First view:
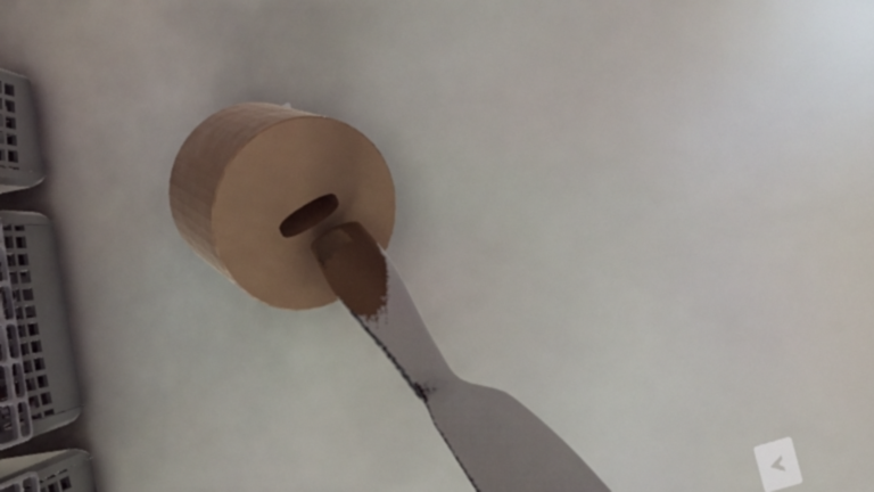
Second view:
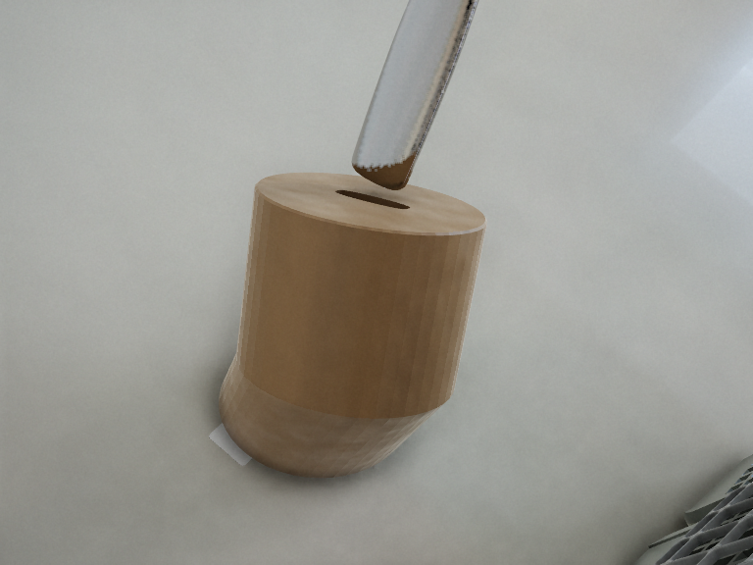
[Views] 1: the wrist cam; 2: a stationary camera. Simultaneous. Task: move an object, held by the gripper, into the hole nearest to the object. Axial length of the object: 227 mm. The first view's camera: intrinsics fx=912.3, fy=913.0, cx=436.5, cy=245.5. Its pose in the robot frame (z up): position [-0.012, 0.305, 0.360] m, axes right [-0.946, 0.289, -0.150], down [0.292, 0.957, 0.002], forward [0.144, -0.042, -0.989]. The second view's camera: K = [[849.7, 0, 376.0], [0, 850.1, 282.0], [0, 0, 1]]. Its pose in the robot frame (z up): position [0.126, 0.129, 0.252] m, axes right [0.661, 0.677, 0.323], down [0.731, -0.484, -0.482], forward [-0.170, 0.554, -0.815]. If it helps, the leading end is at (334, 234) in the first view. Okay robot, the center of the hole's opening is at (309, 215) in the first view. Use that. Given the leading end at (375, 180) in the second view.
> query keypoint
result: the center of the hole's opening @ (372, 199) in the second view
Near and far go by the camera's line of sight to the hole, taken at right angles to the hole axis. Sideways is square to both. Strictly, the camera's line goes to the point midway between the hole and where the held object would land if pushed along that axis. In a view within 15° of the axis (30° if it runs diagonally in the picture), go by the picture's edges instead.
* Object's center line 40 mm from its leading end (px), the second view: (425, 47)
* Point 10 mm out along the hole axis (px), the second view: (377, 164)
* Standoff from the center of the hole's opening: 3 mm
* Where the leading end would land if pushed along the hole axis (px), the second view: (373, 192)
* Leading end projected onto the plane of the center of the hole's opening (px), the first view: (329, 232)
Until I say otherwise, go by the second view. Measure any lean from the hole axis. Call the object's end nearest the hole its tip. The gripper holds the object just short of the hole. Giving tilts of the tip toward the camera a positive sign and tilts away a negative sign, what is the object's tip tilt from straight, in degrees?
-7°
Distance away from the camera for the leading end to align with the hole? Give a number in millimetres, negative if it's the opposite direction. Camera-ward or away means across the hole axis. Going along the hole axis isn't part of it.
-10
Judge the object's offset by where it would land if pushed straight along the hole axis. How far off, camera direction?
10 mm too far from the camera.
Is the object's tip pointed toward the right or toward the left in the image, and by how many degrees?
Toward the left, 11°
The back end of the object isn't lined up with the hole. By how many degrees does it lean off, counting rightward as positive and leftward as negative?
+11°
